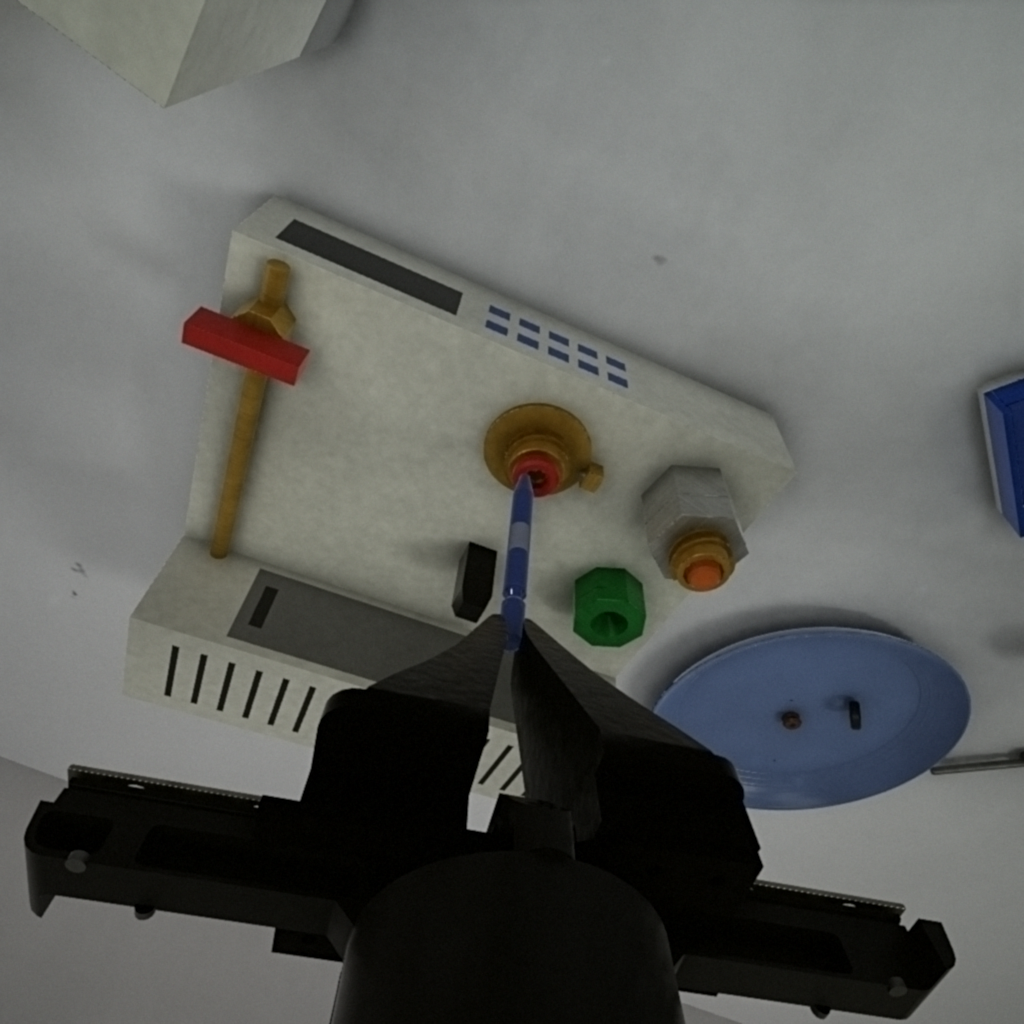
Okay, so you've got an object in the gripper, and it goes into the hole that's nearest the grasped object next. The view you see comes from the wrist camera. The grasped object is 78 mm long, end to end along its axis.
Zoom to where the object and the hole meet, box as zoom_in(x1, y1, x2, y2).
zoom_in(460, 410, 580, 530)
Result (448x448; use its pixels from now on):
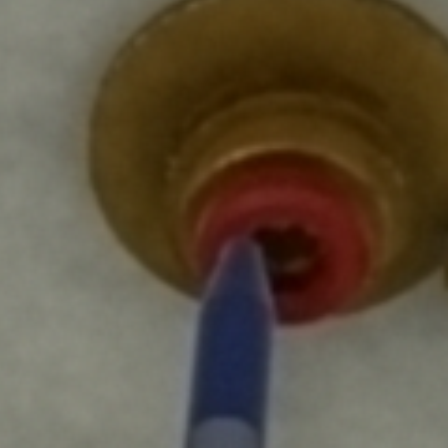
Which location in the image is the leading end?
(242, 249)
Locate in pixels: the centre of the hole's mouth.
(282, 265)
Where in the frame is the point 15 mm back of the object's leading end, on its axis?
(233, 349)
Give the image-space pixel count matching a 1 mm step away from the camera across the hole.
7.8
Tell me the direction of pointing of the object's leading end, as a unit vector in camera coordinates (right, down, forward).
[0.07, -0.68, 0.73]
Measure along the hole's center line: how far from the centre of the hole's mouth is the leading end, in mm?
2 mm
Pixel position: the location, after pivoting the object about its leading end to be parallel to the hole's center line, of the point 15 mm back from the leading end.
(234, 341)
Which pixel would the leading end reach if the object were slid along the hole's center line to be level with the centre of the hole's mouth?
(243, 236)
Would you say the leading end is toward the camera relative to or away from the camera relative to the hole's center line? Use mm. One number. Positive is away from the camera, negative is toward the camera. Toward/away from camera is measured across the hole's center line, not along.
-3
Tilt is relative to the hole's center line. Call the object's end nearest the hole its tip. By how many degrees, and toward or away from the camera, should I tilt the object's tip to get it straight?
4 degrees, away from the camera.
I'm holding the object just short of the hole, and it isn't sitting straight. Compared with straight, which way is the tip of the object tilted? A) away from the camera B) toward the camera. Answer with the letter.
B
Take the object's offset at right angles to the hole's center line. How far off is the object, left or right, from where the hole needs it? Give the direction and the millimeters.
4 mm left
